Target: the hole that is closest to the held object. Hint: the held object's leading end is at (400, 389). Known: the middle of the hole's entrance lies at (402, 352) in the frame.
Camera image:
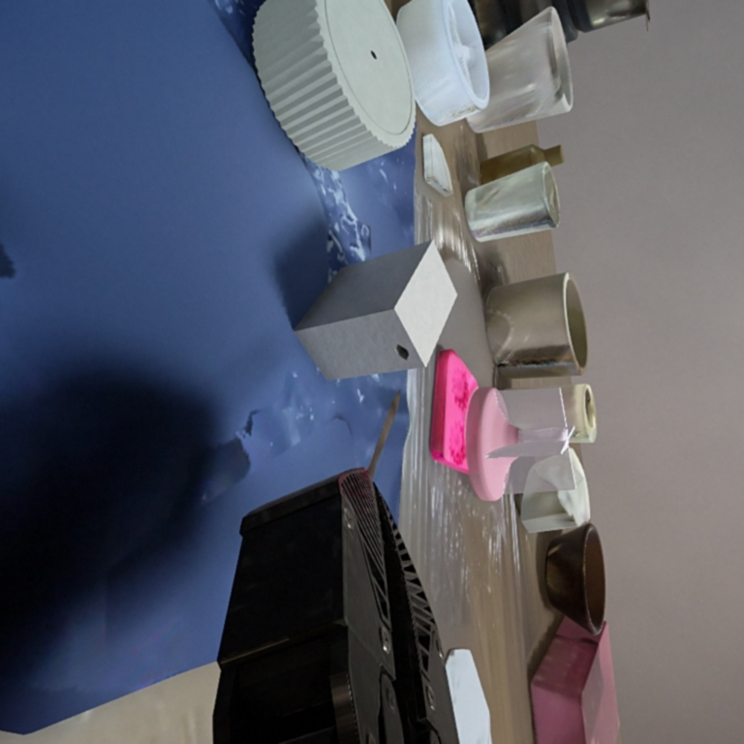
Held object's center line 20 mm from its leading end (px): (388, 421)
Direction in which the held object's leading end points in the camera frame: [0.27, -0.60, 0.76]
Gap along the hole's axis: 17.0 mm
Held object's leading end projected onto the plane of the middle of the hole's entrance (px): (412, 363)
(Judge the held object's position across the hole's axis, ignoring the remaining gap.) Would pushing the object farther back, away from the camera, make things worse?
Yes
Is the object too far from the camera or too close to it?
Too far from the camera, by 3.7 mm.
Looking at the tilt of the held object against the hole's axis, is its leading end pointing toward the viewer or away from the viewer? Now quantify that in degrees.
8° away
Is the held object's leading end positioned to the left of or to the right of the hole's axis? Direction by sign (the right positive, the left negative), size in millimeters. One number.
+6.3
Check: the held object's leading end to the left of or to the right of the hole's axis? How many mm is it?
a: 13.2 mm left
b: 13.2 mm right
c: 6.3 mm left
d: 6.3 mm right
d
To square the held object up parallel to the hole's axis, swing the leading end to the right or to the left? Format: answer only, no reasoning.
Right
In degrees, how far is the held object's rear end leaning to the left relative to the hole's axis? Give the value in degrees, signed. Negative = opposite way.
-3
